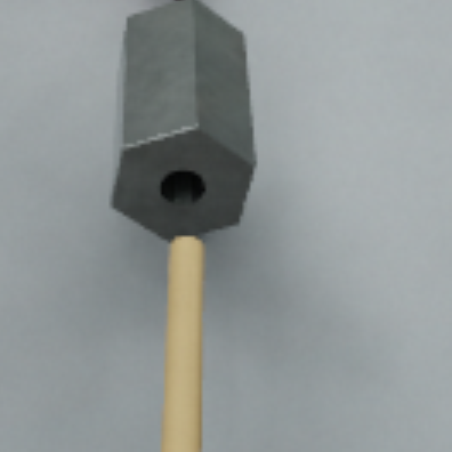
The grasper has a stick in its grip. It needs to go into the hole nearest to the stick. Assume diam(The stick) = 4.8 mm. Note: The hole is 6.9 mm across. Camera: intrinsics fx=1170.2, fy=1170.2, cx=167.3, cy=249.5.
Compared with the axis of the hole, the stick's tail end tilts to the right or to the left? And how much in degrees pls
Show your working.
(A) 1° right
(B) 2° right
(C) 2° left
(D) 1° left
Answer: Leading end at (187, 247)
30 mm back along its center line: (182, 417)
If it were straight, that would be at (190, 417)
The difference has a component of 8.5 px to the left
At about 8.36 px/mm, that's 8.5 / 8.36 = 1.0 mm
Its tail end leans asin(1.0 / 30) = 2° that way, so its leading end points to the right
So: C
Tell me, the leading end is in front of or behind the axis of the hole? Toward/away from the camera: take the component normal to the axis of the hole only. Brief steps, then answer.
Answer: Leading end at (187, 247), hole at (182, 187)
Gap along the axis ≈ 16.5 mm
Pushed straight in, it lands at (185, 171)
Its miss has a component of 16.1 px toward the viewer
Scale that way ≈ 5.16 px/mm
Offset = 16.1 / 5.16 = 3.1 mm
So: in front
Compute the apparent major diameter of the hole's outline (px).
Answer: 45
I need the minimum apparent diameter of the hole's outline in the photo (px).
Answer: 35
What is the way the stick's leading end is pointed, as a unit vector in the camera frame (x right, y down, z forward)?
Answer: [0.03, -0.68, 0.73]
